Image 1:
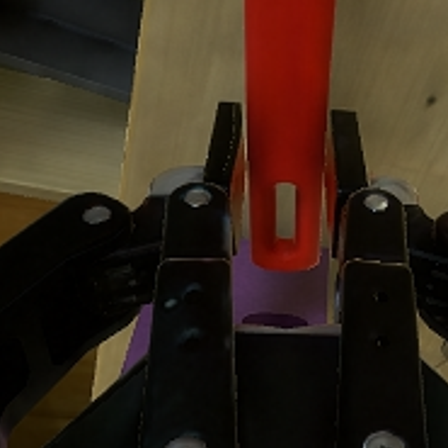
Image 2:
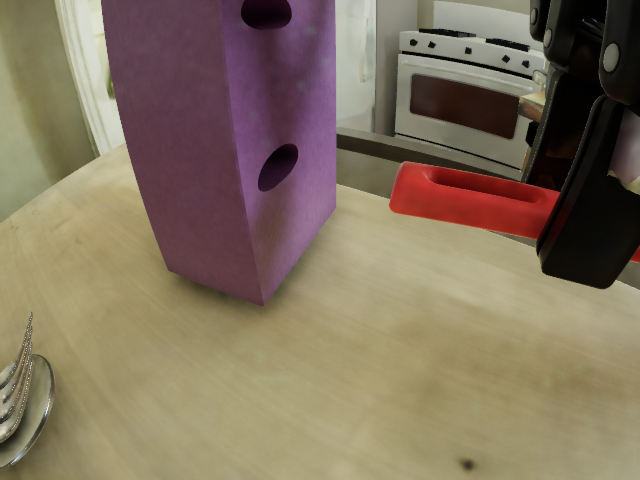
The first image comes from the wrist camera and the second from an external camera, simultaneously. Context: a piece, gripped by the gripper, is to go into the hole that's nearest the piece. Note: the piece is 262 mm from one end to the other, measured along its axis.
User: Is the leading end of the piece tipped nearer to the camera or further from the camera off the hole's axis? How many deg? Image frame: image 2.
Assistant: nearer, 3 degrees
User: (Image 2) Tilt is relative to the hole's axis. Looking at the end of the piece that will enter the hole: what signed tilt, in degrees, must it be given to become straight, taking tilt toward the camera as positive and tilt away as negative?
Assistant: -3°
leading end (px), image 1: (284,264)
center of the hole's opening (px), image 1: (275,325)
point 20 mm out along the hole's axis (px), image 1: (279,288)
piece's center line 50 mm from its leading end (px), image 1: (288,136)
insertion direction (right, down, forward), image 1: [-0.16, 0.76, 0.62]
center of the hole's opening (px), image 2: (279,165)
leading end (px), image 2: (393,183)
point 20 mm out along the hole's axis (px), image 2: (347,175)
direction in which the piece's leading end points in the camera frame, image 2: [-0.94, -0.18, 0.28]
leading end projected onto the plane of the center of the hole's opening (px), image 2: (278,164)
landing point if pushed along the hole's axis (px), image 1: (277,326)
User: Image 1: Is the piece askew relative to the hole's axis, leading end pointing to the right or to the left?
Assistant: right
